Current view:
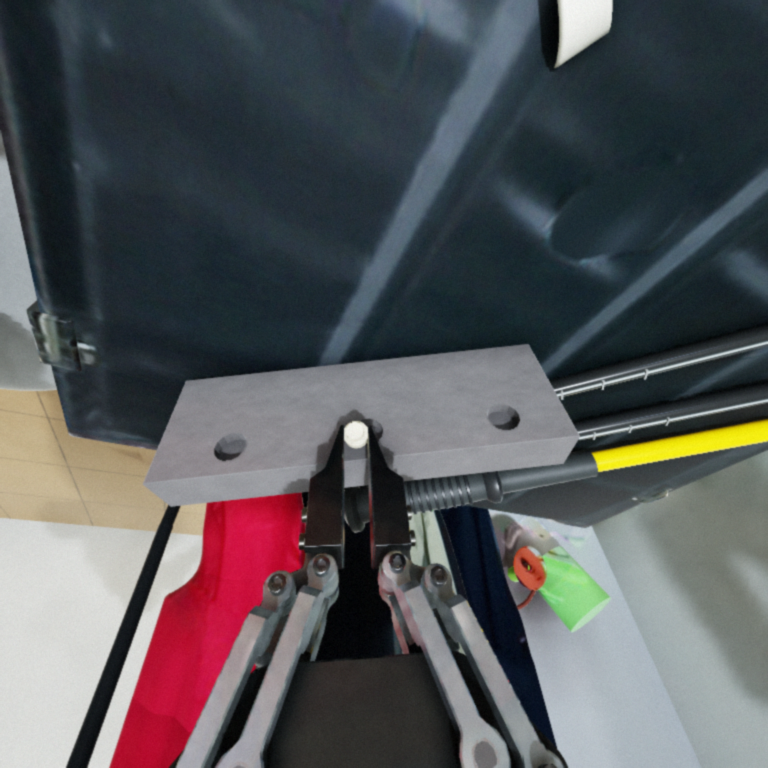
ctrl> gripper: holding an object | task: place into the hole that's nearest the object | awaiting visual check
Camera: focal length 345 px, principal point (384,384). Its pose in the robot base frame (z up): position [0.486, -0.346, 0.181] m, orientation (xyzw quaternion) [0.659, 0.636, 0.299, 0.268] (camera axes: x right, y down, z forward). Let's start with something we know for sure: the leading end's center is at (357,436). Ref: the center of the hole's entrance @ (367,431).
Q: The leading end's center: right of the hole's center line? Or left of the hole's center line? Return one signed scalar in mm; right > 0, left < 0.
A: -5.2
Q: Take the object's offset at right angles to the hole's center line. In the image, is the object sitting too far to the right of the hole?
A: No
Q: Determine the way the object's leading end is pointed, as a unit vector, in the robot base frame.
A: [0.95, 0.05, -0.32]
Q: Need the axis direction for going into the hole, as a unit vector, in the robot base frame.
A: [1.00, 0.06, 0.00]
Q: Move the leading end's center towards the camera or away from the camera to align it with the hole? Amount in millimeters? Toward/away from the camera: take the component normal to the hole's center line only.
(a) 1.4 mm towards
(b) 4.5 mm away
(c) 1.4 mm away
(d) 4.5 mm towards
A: b
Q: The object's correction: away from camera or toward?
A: Away from the camera.
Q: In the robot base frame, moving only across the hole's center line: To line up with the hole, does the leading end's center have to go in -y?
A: no
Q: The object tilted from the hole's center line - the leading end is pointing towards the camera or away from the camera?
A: away
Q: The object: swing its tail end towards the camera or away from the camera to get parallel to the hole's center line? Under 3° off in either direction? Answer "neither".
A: away
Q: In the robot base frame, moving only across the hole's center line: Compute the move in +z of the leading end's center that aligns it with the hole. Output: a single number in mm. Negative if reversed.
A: -5.3
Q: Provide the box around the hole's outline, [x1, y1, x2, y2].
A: [351, 418, 383, 445]
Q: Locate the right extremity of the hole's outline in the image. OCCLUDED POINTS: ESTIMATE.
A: (382,428)
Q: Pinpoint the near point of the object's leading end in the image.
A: (359,448)
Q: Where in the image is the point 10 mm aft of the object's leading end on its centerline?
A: (354,430)
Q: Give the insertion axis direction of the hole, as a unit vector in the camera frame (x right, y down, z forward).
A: [0.07, 0.67, 0.74]
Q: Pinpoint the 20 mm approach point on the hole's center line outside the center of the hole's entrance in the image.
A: (362,406)
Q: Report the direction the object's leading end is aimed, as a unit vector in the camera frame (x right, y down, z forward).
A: [0.04, 0.40, 0.92]
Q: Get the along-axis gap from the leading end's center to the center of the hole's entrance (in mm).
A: 4.2
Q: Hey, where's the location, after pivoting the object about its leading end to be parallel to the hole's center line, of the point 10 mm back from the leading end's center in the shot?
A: (354,424)
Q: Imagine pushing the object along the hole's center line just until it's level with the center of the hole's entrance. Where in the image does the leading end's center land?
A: (358,441)
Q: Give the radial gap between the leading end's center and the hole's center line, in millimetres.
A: 6.9
